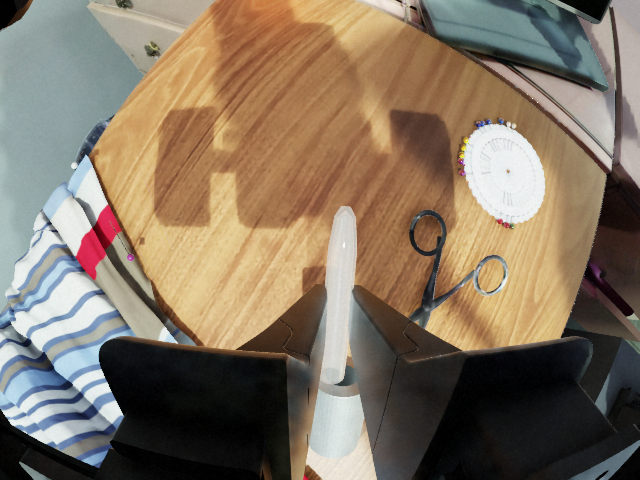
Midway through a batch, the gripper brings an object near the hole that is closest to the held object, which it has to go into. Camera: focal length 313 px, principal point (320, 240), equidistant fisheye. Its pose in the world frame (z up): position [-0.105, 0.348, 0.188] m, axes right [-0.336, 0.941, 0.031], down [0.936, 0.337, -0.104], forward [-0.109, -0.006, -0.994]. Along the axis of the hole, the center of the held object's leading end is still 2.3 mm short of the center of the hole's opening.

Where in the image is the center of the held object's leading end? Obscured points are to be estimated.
(330, 375)
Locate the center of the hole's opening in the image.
(341, 374)
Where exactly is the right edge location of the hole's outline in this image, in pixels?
(358, 376)
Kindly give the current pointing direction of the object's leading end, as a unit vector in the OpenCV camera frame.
[-0.05, 0.94, 0.34]
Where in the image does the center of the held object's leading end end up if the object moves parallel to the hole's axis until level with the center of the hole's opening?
(330, 379)
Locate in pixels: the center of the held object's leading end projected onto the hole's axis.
(342, 370)
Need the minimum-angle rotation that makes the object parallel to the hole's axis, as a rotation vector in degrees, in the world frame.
[0, 0, 0]
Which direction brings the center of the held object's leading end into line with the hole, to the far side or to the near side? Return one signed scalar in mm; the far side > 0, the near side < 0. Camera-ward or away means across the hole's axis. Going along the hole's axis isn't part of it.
3
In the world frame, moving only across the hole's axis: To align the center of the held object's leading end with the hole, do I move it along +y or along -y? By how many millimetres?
4 mm +y
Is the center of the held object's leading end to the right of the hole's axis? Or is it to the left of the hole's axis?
left
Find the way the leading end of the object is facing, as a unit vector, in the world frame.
[0.86, 0.27, -0.43]
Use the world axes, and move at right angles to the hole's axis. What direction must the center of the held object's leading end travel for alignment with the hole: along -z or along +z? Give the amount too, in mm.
2 mm -z
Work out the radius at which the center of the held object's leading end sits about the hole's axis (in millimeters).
5
